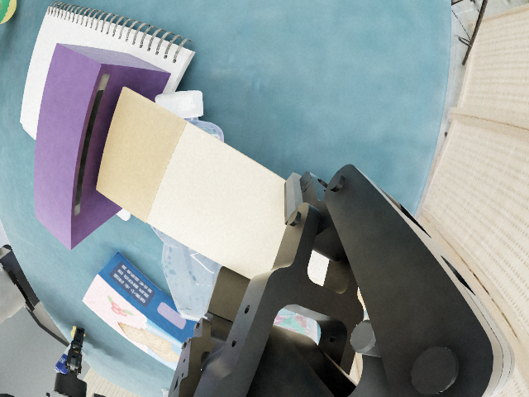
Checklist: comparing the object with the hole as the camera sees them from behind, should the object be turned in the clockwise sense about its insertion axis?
Yes
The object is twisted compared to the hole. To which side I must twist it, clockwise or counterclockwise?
Clockwise
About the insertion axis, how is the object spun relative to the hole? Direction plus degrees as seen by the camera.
CCW 3°
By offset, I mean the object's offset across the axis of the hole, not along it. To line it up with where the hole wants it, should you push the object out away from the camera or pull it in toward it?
Pull in
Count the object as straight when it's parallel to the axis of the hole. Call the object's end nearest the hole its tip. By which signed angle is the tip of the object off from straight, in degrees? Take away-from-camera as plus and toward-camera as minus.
-5°
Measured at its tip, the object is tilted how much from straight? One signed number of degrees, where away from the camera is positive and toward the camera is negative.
-5°
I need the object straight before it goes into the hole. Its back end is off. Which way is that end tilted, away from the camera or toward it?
Away from the camera.
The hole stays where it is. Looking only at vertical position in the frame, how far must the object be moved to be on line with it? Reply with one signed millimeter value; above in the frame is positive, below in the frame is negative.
-12 mm
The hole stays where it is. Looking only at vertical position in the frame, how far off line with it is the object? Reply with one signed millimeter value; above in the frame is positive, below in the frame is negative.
+12 mm
